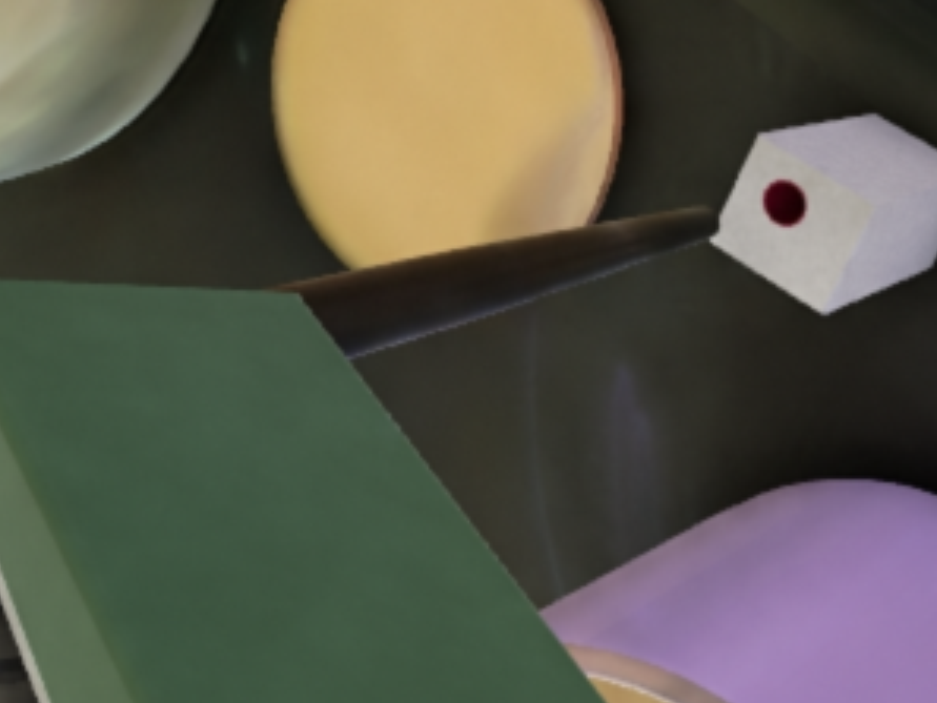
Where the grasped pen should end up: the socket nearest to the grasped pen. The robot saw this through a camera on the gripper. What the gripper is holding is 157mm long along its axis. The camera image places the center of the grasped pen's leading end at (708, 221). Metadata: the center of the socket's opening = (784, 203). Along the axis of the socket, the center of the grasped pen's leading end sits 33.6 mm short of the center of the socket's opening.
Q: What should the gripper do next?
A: Move the grasped pen 6.4 mm further from the camera. Then push it straight in.
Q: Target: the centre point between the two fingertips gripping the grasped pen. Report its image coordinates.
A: (94, 449)
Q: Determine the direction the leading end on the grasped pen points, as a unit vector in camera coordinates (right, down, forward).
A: [0.47, -0.07, 0.88]
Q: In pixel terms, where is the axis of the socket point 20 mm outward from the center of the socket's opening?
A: (716, 221)
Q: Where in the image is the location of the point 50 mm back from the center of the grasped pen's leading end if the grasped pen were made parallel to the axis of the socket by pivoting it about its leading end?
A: (439, 292)
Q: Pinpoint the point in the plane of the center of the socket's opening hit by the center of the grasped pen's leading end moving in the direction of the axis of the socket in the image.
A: (825, 190)
